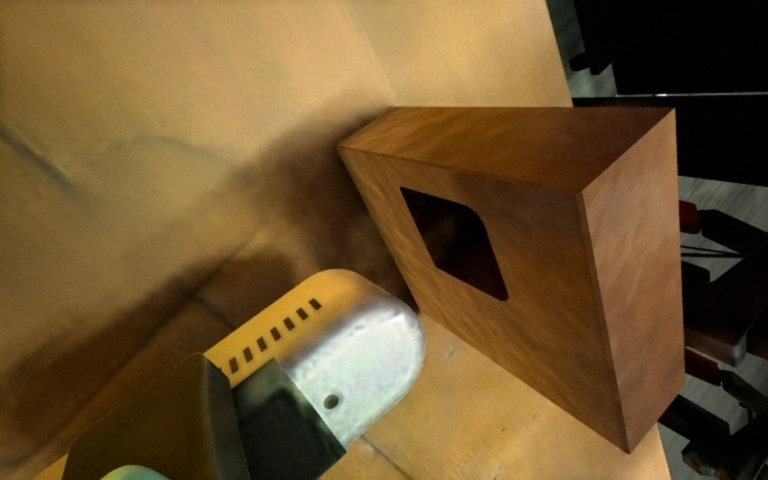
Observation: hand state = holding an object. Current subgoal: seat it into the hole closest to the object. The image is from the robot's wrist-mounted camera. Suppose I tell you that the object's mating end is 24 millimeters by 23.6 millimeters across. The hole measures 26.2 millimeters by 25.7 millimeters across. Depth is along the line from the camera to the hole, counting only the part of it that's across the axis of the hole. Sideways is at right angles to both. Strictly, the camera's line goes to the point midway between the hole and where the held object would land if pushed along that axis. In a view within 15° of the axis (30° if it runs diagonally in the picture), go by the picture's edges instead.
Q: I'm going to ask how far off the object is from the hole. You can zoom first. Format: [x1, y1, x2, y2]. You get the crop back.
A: [160, 60, 570, 470]
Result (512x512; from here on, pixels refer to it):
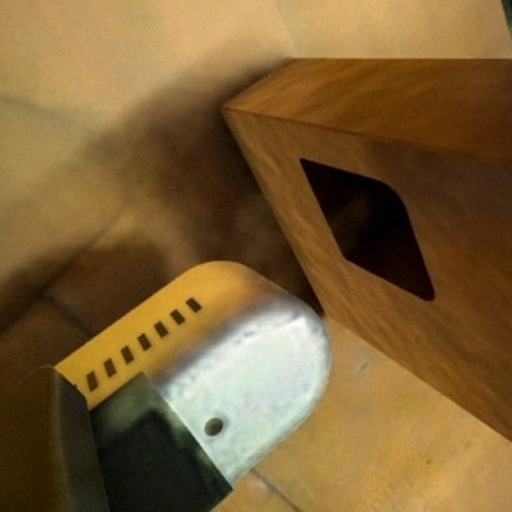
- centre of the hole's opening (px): [365, 229]
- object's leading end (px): [293, 301]
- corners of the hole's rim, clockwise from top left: [296, 156], [397, 185], [440, 309], [343, 258]
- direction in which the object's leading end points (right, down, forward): [0.77, -0.57, 0.28]
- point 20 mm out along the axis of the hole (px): [279, 300]
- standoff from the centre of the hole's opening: 0.0179 m
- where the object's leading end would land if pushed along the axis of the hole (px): [368, 238]
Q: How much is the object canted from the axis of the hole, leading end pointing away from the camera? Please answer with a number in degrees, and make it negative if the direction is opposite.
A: -0.5
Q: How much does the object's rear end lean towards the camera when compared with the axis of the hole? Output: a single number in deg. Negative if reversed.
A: -0.5
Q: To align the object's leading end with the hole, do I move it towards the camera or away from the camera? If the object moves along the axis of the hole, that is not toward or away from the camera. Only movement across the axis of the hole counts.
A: towards
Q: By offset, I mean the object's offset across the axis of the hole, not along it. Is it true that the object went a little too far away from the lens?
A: Yes
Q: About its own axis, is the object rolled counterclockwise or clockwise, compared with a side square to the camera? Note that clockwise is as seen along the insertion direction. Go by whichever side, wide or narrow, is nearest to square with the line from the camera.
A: clockwise
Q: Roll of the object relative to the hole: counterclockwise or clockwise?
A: counterclockwise
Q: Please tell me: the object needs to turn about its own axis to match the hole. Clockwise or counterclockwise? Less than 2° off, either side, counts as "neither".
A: clockwise
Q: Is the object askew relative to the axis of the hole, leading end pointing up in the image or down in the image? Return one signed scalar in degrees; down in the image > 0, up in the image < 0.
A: +1.0
